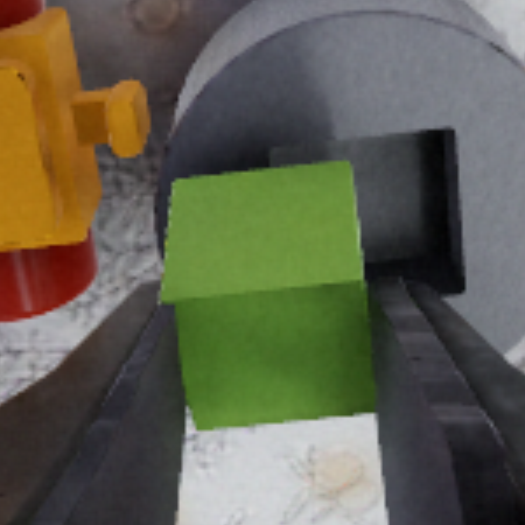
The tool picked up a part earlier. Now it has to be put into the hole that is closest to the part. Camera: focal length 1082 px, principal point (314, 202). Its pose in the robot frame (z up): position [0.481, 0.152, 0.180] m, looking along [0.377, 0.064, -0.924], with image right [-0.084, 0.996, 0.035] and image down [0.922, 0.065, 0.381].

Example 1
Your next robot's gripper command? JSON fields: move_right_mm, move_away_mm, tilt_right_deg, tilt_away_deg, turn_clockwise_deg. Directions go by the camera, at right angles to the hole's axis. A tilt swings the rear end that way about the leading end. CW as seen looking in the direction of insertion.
{"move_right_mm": 14.4, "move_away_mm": 1.6, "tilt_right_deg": 1, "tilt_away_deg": -16, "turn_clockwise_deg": 1}
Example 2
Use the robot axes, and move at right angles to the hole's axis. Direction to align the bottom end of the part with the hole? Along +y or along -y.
+y
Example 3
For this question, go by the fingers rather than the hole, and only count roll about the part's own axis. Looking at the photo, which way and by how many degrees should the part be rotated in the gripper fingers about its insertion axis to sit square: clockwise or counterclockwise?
clockwise, 7°
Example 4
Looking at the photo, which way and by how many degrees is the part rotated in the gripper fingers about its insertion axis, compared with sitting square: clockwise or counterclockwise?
counterclockwise, 7°
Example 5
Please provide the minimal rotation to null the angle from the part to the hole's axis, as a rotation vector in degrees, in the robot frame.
[2, -16, 0]
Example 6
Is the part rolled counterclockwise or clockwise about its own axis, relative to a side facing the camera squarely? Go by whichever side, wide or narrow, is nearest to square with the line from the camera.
counterclockwise
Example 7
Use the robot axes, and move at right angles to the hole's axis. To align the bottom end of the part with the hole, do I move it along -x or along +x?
-x
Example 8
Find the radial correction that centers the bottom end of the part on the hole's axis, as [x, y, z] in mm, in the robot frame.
[-1.0, 14.4, 0.0]
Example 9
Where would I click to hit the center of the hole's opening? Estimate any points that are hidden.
(369, 223)
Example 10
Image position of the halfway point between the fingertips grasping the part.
(278, 270)
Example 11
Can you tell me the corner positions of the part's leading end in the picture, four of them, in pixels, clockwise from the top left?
(171, 176), (350, 156), (365, 288), (203, 306)
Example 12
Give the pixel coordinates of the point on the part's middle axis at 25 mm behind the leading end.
(274, 362)
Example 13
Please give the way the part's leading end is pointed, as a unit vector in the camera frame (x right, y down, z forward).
[-0.04, -0.62, 0.78]
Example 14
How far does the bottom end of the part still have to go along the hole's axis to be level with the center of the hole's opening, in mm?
4.4 mm
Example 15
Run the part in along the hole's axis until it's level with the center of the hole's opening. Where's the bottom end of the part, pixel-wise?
(273, 223)
